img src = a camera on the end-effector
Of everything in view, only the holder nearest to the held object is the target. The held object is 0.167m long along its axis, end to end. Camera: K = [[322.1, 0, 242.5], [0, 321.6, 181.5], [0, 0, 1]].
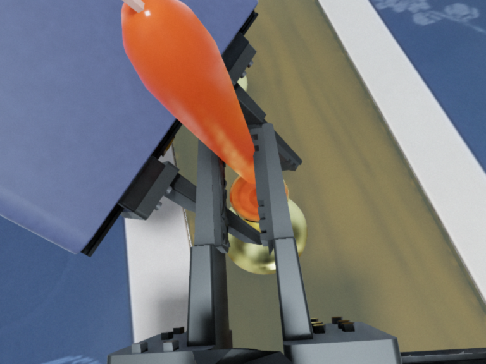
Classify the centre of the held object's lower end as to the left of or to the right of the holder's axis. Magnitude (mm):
left, 1.5 mm

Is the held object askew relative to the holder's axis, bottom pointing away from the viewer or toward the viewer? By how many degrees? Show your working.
If it were straight, the held object would be seen about 28° from end-on
It's seen about 6° from end-on
Its top leans 28 - 6 = 22° toward the viewer, so its bottom points away from the viewer
=> away, 22 deg

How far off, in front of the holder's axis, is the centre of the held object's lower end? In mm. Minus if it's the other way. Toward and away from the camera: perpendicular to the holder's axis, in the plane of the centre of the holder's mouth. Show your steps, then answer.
Bottom at (253, 174), holder at (258, 193)
Gap along the axis ≈ 4.5 mm
Pushed straight in, it lands at (253, 177)
Its miss has a component of 16.6 px away from the viewer
Scale that way ≈ 1.5 px/mm
Offset = 16.6 / 1.5 = 11.1 mm
=> -11.1

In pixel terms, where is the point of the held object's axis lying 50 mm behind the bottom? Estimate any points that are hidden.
(246, 164)

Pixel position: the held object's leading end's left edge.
(243, 175)

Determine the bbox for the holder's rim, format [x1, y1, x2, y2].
[232, 170, 284, 218]

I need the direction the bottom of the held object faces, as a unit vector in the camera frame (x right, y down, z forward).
[0.09, 0.06, 0.99]

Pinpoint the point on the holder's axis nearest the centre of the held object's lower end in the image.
(258, 190)
